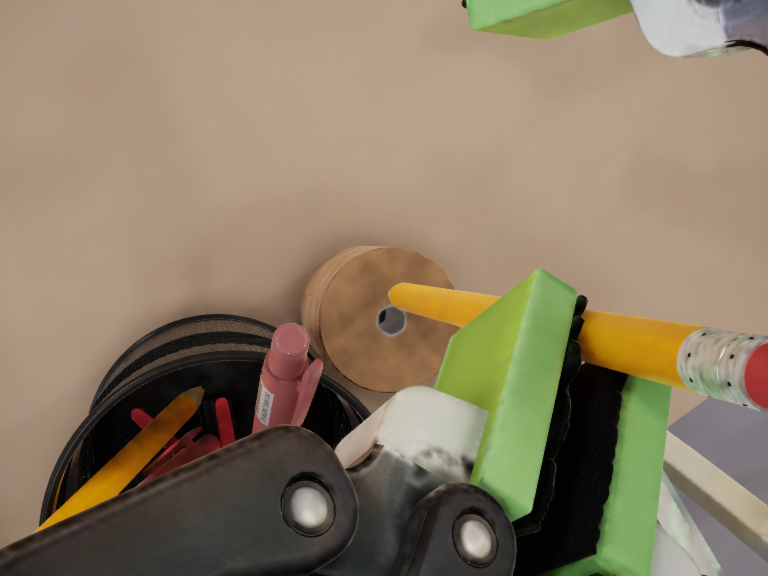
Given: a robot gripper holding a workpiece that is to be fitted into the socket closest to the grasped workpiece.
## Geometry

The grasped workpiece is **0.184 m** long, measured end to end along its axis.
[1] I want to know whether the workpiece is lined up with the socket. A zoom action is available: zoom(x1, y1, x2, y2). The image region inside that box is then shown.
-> zoom(310, 210, 460, 360)
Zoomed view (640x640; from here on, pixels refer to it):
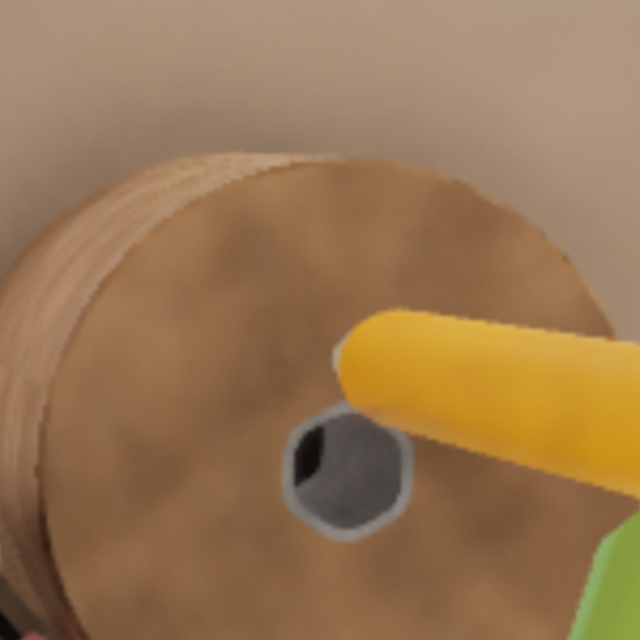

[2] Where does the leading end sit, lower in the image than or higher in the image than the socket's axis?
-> Higher

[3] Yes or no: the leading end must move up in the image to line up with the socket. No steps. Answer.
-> No

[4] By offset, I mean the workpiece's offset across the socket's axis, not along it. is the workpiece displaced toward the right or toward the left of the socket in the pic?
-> toward the left

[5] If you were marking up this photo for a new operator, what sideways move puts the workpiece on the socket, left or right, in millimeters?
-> Right, 1.7 mm

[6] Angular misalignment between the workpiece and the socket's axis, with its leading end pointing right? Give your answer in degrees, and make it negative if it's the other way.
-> 1

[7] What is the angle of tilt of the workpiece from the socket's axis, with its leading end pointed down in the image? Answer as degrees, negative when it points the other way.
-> 1

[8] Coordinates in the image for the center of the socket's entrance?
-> (347, 471)

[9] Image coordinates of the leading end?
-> (334, 355)

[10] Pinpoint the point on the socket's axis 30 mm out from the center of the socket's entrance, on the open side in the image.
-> (456, 515)

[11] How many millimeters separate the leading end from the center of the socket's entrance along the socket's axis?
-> Can't tell exactly from nearly end-on: roughly 0 to 11 mm. A look from the side would help.

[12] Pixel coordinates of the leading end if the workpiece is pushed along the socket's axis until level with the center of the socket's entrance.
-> (323, 352)
